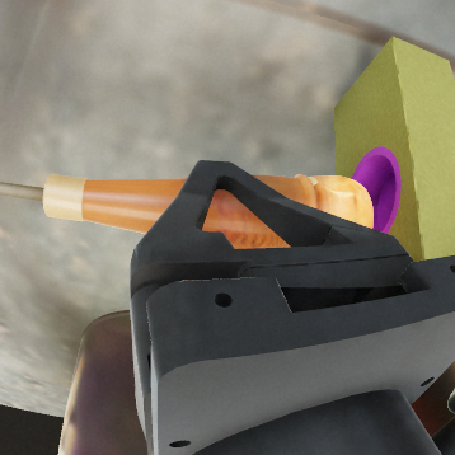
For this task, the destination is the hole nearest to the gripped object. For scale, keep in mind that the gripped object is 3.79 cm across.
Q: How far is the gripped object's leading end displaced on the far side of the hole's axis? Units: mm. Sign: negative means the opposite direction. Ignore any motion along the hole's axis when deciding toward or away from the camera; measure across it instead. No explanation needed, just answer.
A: -4.6

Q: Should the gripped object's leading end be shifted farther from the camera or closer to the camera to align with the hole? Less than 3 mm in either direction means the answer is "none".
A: Farther

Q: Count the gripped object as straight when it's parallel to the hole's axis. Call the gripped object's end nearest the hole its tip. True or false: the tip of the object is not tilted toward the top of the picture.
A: False

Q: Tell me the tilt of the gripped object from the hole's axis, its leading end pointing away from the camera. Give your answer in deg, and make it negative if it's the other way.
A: 1.0

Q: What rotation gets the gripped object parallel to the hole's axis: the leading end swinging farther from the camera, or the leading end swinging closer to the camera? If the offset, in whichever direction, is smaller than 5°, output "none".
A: none

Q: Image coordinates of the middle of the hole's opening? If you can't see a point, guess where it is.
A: (370, 197)

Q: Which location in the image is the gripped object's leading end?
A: (357, 220)

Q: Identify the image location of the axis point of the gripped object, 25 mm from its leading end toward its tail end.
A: (304, 217)

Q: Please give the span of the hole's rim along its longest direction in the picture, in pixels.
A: 89

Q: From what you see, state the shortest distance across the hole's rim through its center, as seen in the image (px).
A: 44

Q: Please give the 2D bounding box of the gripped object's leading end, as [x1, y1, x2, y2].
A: [340, 183, 376, 256]

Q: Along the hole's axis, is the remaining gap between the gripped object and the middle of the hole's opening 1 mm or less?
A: No

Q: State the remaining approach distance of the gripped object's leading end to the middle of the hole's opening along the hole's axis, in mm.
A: 7.2 mm

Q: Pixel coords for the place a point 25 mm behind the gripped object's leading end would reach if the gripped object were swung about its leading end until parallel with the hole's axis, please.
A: (304, 211)

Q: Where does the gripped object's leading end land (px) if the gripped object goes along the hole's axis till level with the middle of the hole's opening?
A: (370, 222)
